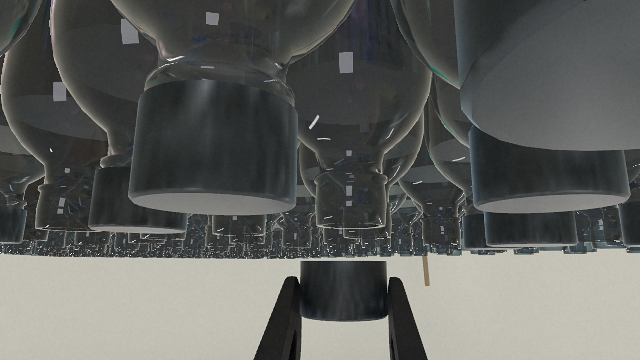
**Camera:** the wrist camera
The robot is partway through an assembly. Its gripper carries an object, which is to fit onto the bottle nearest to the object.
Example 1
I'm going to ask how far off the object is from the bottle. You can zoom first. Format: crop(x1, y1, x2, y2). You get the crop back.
crop(290, 150, 480, 340)
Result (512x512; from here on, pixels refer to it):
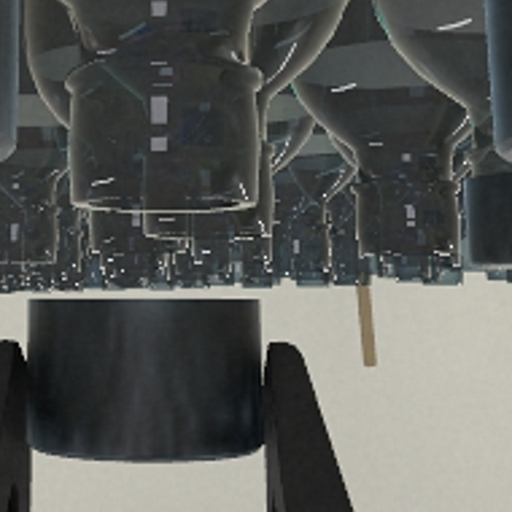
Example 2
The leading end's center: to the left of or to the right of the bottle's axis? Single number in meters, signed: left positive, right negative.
0.0027
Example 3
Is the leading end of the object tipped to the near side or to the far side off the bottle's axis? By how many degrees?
0.2° to the far side
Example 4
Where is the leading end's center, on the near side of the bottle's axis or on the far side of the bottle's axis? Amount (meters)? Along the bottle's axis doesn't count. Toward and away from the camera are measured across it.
Unclear from this view: somewhere between 0.0220 m to the near side and 0.0060 m to the near side. I'd look again from closer, or from another side.
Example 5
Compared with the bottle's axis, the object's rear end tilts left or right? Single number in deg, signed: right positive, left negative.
0.3
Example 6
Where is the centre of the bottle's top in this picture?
[163, 204]
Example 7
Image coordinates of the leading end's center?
[143, 299]
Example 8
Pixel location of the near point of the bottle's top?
[164, 195]
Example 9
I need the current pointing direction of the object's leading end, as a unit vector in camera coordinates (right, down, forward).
[0.00, -0.98, 0.21]
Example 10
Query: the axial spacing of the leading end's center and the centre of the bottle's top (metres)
0.0123
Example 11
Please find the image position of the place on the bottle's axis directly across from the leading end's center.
[164, 299]
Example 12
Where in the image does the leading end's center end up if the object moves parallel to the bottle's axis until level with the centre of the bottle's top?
[142, 197]
